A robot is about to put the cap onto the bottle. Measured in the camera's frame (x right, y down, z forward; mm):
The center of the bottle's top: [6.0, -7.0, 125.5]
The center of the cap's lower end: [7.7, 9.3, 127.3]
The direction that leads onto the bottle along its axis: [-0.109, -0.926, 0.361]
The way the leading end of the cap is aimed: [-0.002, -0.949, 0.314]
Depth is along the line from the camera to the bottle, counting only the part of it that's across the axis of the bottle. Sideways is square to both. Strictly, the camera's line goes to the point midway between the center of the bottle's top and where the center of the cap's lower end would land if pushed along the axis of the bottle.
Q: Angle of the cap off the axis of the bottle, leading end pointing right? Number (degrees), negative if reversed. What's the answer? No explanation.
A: 6
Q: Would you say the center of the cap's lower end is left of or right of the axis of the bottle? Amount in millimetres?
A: 1 mm left
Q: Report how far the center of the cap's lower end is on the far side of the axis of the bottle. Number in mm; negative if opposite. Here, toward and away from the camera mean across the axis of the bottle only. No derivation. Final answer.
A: 8
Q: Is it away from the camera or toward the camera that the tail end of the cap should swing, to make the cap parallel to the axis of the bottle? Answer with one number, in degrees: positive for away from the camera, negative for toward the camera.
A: -2
